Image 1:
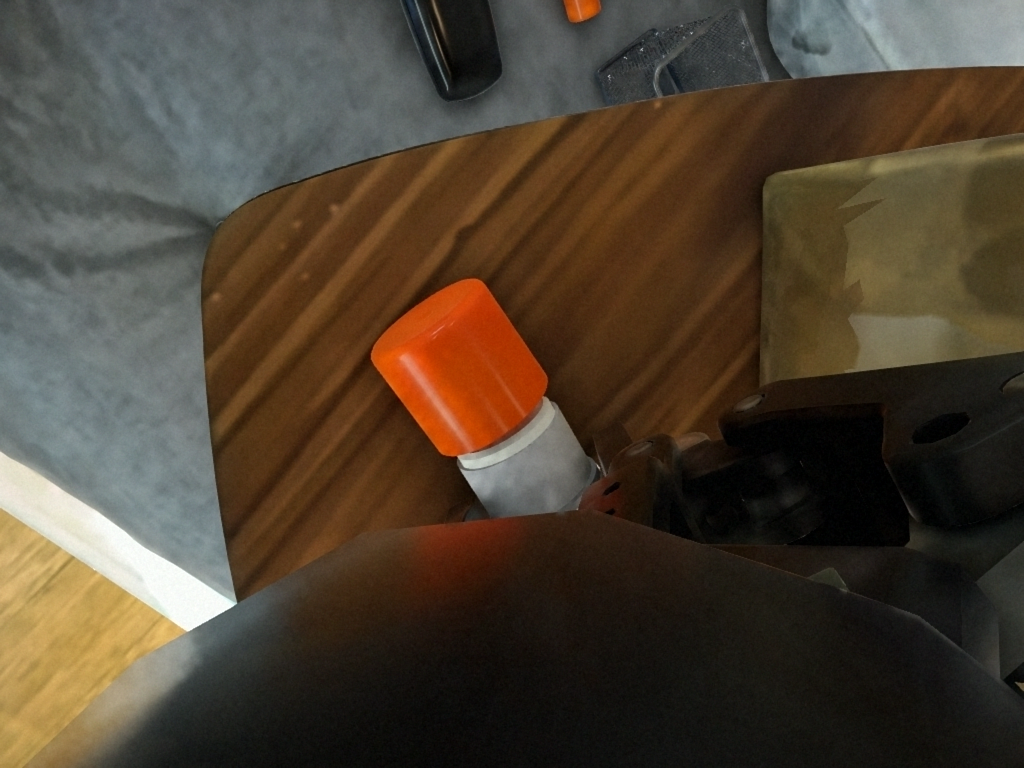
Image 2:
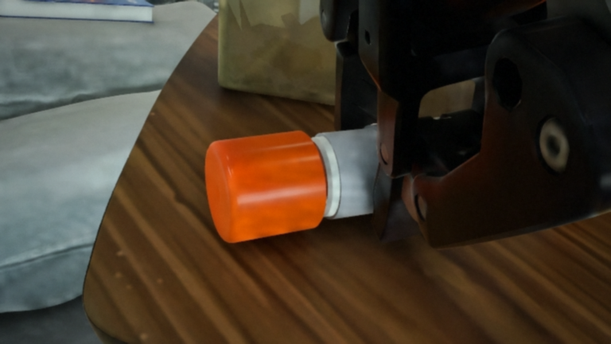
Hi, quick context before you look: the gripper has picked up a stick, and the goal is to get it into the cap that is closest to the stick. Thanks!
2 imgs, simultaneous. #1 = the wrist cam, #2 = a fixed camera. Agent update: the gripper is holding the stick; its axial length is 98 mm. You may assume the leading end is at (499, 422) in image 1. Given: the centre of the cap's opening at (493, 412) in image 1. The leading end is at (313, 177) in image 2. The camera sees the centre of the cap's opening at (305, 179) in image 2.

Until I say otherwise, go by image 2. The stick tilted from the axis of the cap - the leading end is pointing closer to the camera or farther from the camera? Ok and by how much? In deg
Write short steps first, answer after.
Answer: Leading end at (313, 177)
10 mm back along its center line: (346, 173)
If it were straight, that would be at (345, 172)
The difference has a component of 1.1 px closer to the camera
At about 1.56 px/mm, that's 1.1 / 1.56 = 0.7 mm
Its tail end leans asin(0.7 / 10) = 4° that way, so its leading end points farther from the camera
Answer: 4° farther
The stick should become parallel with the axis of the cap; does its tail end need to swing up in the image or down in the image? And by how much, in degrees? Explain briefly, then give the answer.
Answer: Leading end at (313, 177)
10 mm back along its center line: (346, 173)
If it were straight, that would be at (345, 172)
The difference has a component of 0.9 px down in the image
At about 3.5 px/mm, that's 0.9 / 3.5 = 0.3 mm
Its tail end leans asin(0.3 / 10) = 2° that way, so its leading end points up in the image
Answer: 2° up
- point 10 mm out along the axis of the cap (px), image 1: (518, 448)
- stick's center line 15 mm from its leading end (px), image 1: (534, 478)
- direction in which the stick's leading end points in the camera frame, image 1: [-0.49, -0.82, -0.30]
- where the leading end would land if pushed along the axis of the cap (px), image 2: (305, 179)
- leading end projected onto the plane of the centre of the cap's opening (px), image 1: (492, 412)
